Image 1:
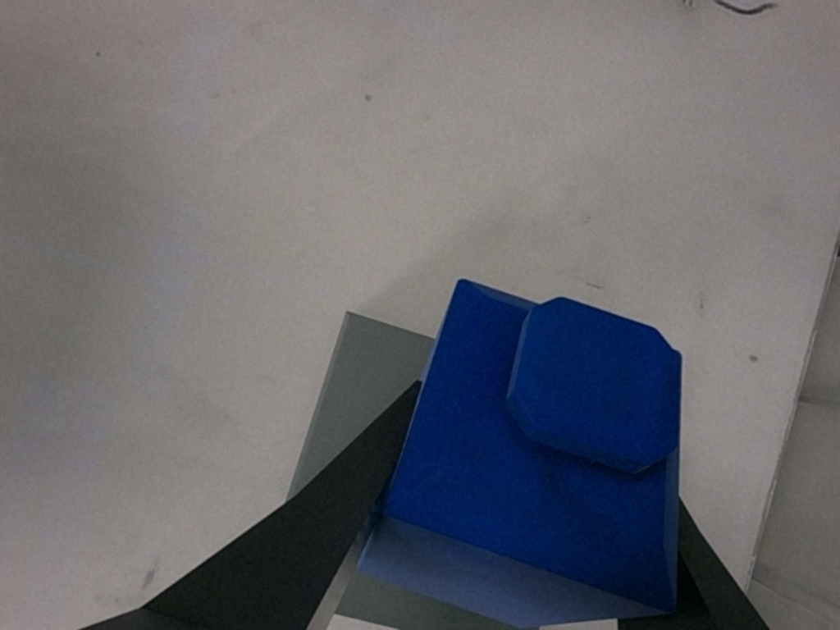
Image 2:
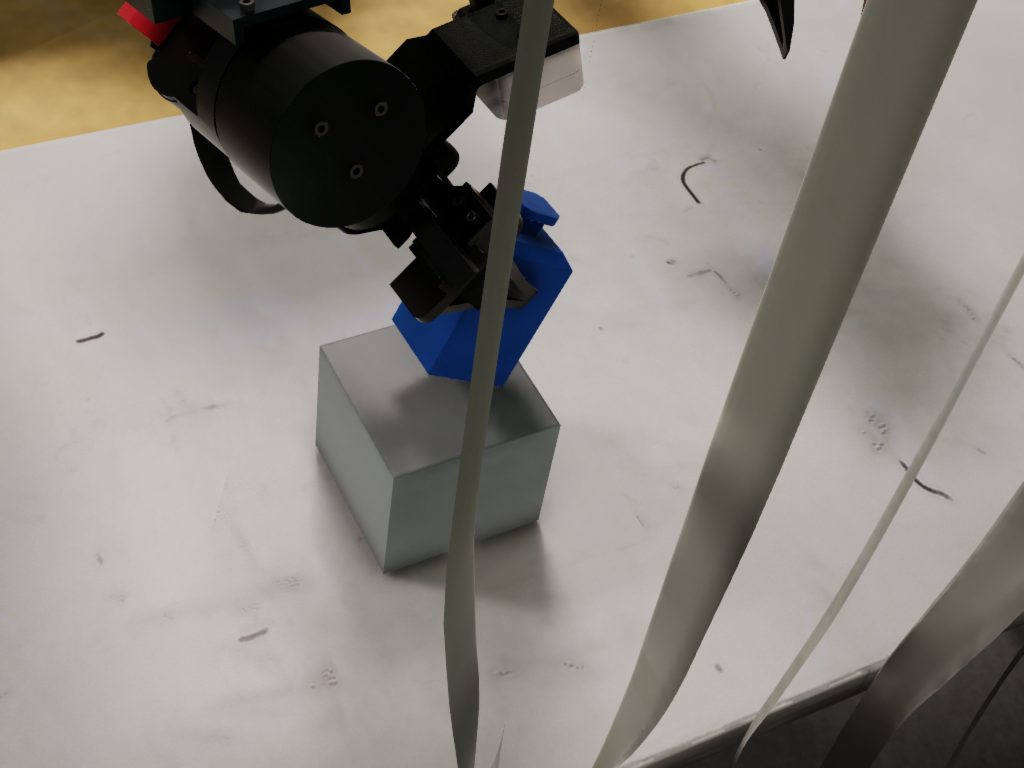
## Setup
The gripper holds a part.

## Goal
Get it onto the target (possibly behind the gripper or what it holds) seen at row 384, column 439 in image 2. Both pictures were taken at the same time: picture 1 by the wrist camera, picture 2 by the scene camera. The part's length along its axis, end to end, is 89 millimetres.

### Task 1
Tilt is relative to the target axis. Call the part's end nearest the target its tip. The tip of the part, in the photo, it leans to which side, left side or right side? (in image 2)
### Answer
left
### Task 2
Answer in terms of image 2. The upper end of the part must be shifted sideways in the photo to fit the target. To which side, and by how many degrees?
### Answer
Left, 20°
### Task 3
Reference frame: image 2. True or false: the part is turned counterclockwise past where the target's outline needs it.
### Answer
False
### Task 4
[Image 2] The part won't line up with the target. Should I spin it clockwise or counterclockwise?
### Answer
Spin it 4° counterclockwise.
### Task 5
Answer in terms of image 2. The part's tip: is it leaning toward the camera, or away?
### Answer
toward
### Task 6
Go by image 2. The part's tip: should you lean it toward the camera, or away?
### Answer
away
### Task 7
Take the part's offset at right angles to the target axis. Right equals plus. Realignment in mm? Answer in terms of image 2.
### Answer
-1.7 mm
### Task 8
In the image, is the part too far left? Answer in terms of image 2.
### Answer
No
